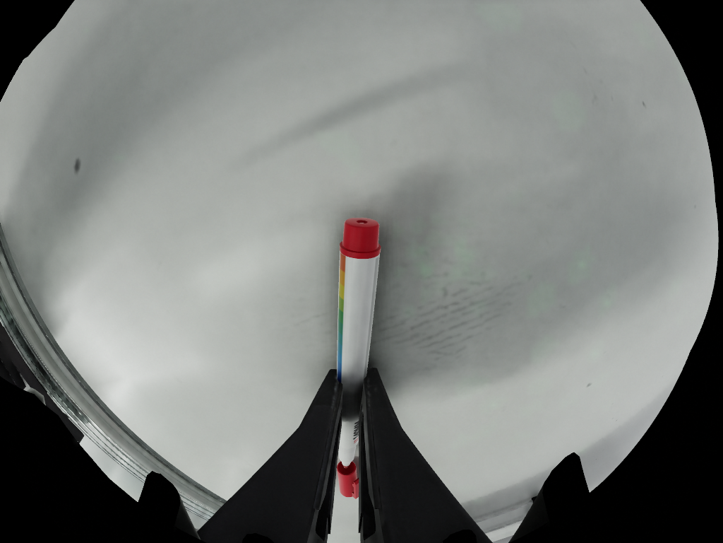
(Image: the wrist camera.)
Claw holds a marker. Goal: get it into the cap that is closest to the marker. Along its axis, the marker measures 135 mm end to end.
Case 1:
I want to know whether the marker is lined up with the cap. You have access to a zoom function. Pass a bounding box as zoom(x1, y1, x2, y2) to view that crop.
zoom(280, 400, 380, 500)
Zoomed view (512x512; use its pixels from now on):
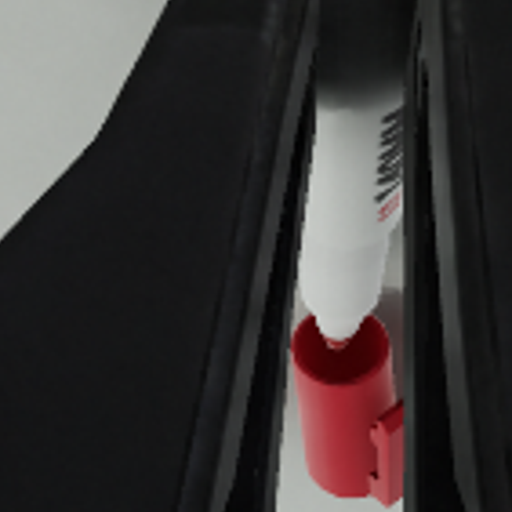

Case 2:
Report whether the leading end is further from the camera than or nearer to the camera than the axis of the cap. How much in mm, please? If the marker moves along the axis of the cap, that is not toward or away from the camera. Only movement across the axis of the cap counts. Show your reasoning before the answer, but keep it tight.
Leading end at [337, 344], cap at [340, 344]
Gap along the axis ≈ 0.9 mm
Pushed straight in, it lands at [337, 347]
Its miss has a component of 2.5 px nearer to the camera
Scale that way ≈ 7.68 px/mm
Offset = 2.5 / 7.68 = 0.3 mm
Final answer: 0.3 mm nearer

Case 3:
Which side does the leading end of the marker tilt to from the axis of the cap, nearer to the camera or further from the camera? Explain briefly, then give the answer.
If it were straight, the marker would be seen about 25° from end-on
It's seen about 23° from end-on
Its rear end leans 25 - 23 = 2° nearer to the camera, so its leading end points further from the camera
Final answer: Further

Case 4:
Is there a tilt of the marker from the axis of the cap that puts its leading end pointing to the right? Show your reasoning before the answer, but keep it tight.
Leading end at [337, 344]
50 mm back along its center line: [350, 121]
If it were straight, that would be at [311, 103]
The difference has a component of 36.6 px to the right
At about 12.09 px/mm, that's 36.6 / 12.09 = 3.0 mm
Its rear end leans asin(3.0 / 50) = 3° that way, so its leading end points to the left
Final answer: No
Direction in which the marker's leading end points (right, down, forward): [-0.06, 0.89, 0.45]
